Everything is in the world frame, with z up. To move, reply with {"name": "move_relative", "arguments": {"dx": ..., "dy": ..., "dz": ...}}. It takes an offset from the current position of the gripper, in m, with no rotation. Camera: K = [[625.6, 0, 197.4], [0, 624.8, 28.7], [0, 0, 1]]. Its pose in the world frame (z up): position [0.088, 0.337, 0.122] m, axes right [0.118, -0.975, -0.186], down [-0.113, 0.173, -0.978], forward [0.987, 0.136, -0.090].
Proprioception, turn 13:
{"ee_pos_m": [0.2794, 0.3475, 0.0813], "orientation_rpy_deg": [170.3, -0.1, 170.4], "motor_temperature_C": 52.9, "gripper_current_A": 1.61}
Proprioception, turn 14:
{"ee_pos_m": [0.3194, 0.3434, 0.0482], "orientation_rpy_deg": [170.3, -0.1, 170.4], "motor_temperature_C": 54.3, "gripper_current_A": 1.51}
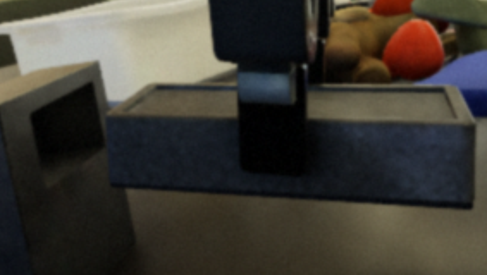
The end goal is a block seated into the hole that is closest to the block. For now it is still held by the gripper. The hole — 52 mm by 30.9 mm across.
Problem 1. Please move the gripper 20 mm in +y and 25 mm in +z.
{"name": "move_relative", "arguments": {"dx": 0.0000, "dy": 0.0200, "dz": 0.0250}}
